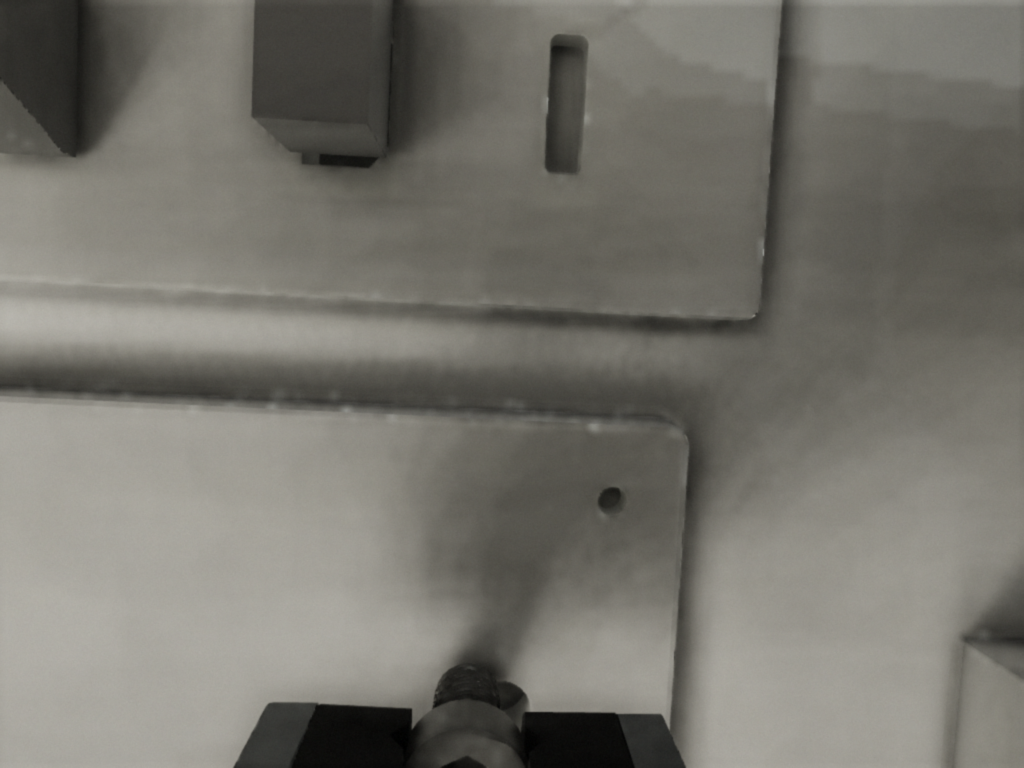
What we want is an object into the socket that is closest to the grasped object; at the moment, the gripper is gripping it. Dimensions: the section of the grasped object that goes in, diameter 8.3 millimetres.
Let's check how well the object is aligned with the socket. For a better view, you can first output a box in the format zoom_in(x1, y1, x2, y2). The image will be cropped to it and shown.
zoom_in(360, 548, 580, 768)
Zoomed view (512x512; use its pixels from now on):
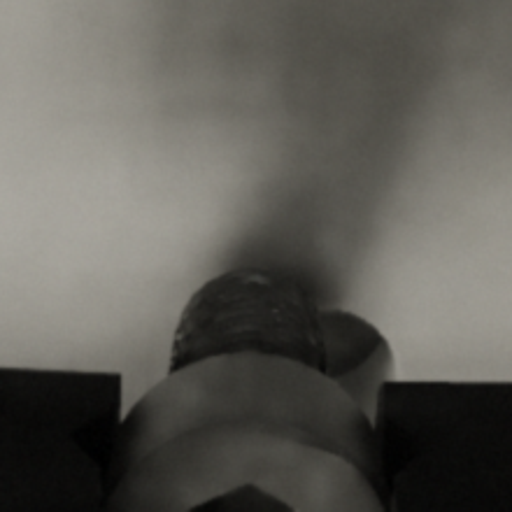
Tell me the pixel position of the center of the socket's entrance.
(323, 382)
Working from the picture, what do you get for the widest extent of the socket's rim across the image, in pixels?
147
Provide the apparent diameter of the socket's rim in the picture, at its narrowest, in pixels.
140
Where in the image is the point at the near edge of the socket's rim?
(323, 310)
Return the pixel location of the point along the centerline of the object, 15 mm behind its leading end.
(246, 448)
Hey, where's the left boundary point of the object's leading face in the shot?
(173, 343)
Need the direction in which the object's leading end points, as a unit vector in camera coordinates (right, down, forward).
[-0.04, 0.04, 1.00]
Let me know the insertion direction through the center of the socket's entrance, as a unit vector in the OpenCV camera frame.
[-0.04, -0.07, 1.00]
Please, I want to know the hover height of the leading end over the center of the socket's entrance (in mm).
3.0
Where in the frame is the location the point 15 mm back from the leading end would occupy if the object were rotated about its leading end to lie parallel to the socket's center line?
(245, 485)
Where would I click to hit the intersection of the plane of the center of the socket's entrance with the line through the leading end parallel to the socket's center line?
(250, 317)
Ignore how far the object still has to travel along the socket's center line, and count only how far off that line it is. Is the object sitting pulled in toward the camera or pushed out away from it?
Pulled in toward the camera, 4.0 mm.
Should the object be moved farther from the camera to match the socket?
Yes
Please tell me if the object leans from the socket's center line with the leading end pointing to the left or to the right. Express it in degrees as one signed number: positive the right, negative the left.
0
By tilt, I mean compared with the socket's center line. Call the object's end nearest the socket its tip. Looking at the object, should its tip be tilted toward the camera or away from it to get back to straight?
toward
